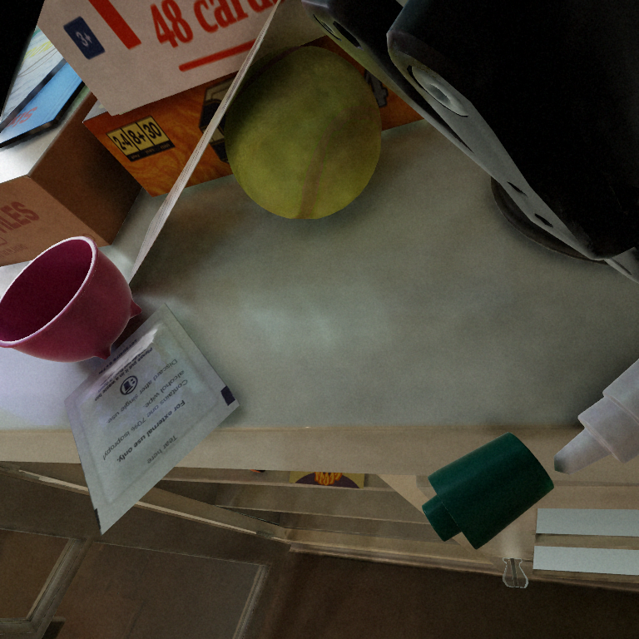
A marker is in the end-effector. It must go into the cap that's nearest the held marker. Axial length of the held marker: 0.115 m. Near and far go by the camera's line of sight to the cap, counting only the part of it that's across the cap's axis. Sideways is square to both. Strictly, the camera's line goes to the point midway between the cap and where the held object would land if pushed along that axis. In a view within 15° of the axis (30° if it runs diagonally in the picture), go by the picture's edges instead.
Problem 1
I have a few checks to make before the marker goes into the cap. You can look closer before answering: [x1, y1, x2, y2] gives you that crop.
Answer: [469, 420, 639, 590]
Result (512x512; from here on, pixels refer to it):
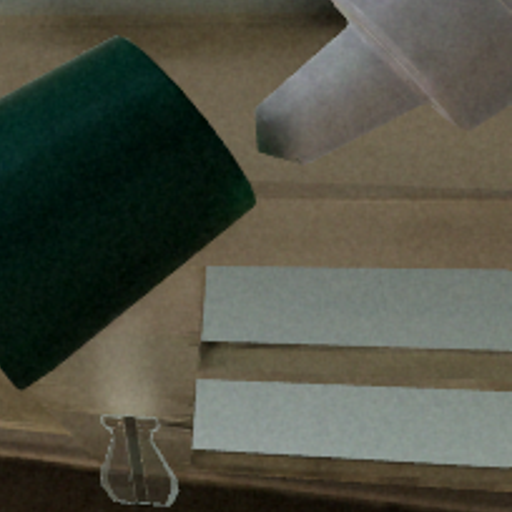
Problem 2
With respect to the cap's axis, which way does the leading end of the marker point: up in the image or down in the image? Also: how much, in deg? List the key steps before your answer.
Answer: Leading end at (257, 151)
10 mm back along its center line: (368, 76)
If it were straight, that would be at (366, 80)
The difference has a component of 3.2 px up in the image
At about 15.43 px/mm, that's 3.2 / 15.43 = 0.2 mm
Its back end leans asin(0.2 / 10) = 1° that way, so its leading end points down in the image
Final answer: down, 1°
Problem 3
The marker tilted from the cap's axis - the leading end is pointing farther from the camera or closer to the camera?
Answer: farther
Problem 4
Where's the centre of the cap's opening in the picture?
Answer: (184, 116)
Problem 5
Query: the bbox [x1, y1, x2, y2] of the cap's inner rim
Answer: [125, 44, 247, 192]
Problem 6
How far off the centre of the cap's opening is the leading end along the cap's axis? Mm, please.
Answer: 2.9 mm
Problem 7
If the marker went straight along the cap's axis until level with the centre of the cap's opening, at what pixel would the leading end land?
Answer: (226, 172)
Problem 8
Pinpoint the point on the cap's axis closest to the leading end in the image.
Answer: (214, 96)
